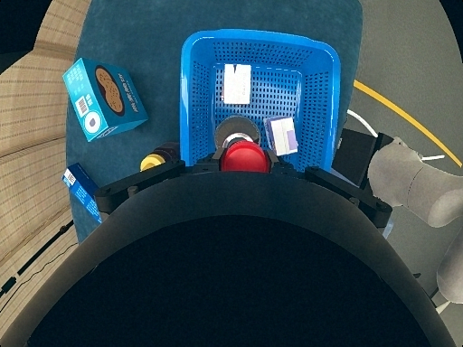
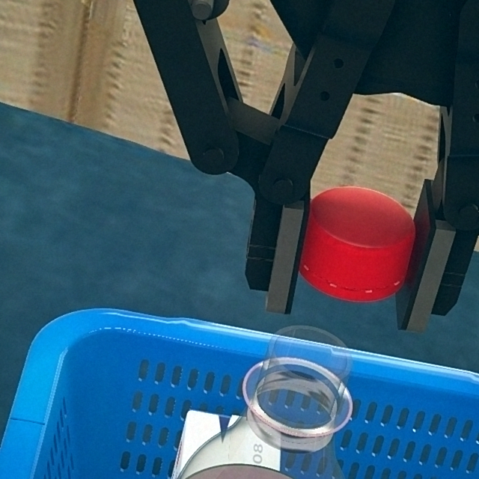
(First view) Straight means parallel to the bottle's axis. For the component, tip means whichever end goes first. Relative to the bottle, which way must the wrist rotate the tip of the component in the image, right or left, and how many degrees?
Left, 3 degrees
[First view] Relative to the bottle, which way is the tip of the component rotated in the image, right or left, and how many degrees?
Right, 3 degrees
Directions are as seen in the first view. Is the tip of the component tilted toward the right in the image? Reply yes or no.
yes
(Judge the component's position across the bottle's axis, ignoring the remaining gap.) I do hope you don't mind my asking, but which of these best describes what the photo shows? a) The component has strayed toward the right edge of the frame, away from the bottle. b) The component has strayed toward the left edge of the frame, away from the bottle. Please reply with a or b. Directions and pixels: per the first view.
a
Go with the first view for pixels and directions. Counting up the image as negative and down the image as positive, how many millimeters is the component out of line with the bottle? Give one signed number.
-1.7 mm
